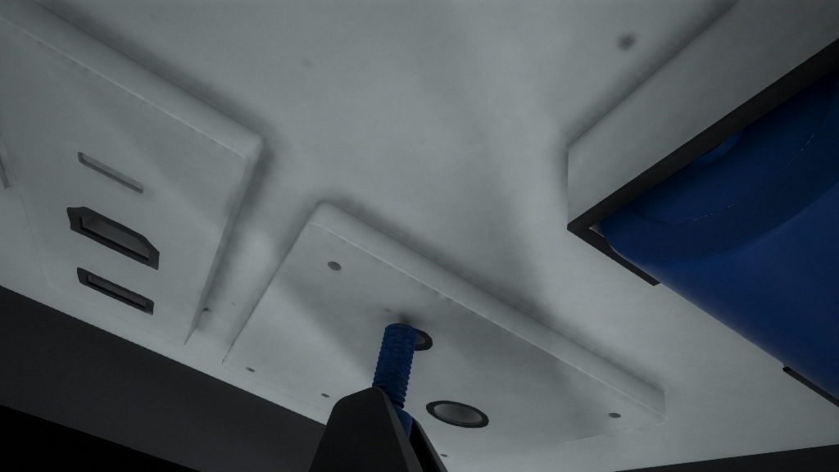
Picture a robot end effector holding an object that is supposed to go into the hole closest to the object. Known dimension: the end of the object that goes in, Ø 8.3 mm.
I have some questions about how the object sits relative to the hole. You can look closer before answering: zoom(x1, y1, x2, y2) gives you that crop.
zoom(320, 250, 510, 440)
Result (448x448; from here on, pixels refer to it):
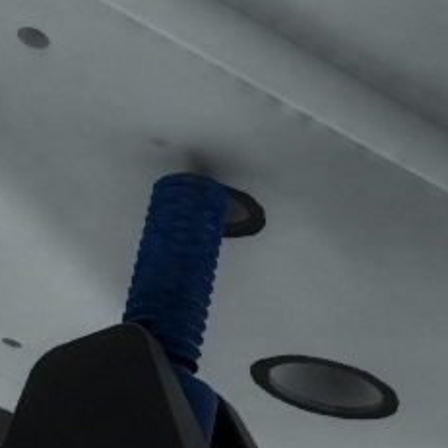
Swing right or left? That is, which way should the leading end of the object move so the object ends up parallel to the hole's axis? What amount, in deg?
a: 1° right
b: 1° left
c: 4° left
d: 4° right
d
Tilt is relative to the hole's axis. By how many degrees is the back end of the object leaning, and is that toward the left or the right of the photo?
4°, toward the right.
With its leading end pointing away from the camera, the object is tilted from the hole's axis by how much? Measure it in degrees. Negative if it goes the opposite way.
-1
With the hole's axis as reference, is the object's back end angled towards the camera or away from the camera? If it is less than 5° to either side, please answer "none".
none
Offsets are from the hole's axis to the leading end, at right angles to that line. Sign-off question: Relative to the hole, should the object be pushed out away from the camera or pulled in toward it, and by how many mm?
Out away from the camera, 9.5 mm
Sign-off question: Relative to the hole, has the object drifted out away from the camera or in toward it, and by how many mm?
In toward the camera, 9.5 mm
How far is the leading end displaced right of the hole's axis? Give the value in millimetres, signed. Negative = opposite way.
-2.7
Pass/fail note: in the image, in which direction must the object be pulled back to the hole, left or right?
Right
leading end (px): (191, 190)
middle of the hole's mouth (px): (212, 209)
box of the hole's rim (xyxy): [175, 189, 249, 229]
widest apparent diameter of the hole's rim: 77 px
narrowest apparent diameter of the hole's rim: 36 px
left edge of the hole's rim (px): (175, 199)
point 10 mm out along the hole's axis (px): (189, 290)
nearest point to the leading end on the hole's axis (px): (204, 236)
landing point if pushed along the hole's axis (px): (200, 163)
